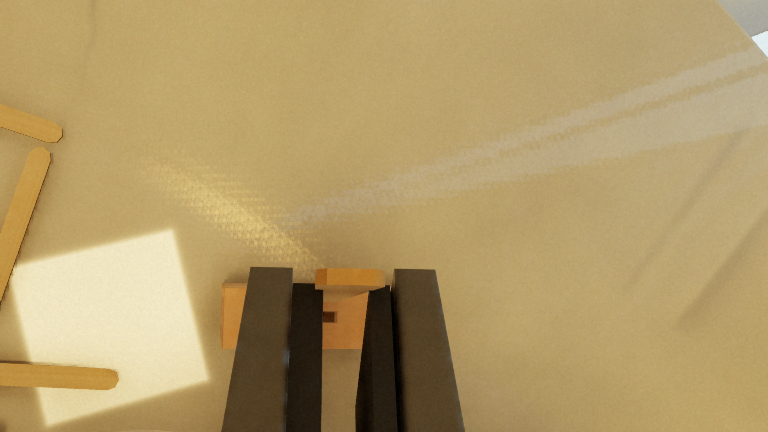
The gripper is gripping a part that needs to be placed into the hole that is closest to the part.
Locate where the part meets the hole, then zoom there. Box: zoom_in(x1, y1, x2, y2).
zoom_in(270, 240, 370, 340)
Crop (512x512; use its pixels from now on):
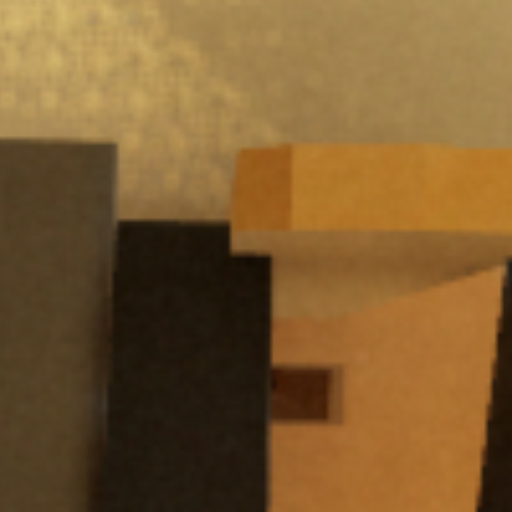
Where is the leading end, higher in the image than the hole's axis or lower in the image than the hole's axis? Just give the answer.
Higher
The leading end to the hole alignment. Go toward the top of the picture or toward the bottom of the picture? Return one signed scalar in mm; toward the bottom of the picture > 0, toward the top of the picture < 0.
4
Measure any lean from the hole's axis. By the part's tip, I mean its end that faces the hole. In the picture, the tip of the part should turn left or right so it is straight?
left
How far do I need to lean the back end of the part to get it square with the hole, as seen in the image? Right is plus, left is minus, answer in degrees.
7°
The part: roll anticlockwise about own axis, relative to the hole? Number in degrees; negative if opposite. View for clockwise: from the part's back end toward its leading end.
0
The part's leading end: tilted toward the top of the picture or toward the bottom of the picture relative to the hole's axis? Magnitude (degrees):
Down, 4 degrees
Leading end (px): (270, 305)
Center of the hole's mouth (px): (260, 394)
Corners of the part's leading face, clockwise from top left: (223, 290), (318, 292), (317, 319), (223, 317)
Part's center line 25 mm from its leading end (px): (280, 297)
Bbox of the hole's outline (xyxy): [189, 368, 330, 421]
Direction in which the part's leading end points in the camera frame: [-0.09, 0.11, 0.99]
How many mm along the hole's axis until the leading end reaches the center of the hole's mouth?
Can't tell exactly when looking along the axis: roughly 0 to 7 mm. A side view would settle it.
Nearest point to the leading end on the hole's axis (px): (266, 398)
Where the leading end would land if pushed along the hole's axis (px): (264, 302)
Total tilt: 8 degrees
